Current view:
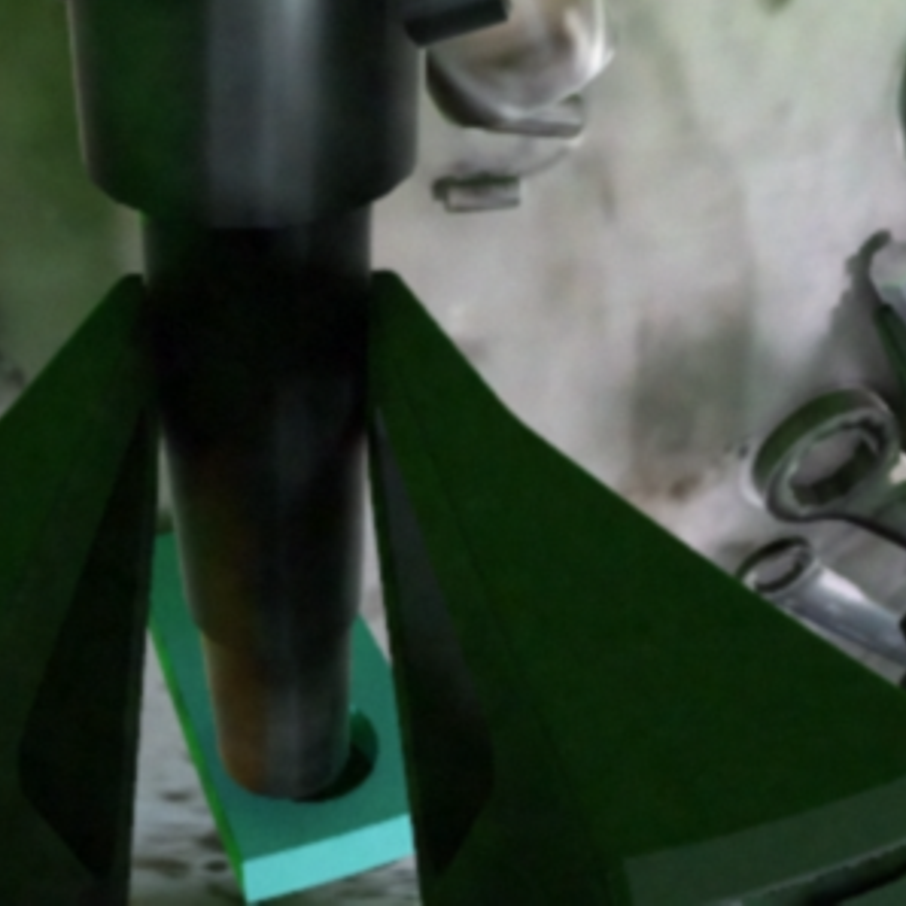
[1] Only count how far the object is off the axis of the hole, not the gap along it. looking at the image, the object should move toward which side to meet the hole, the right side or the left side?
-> the right side
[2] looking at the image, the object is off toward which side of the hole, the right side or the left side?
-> the left side
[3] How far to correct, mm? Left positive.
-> -4.0 mm
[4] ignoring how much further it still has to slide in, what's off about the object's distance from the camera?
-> it's too close
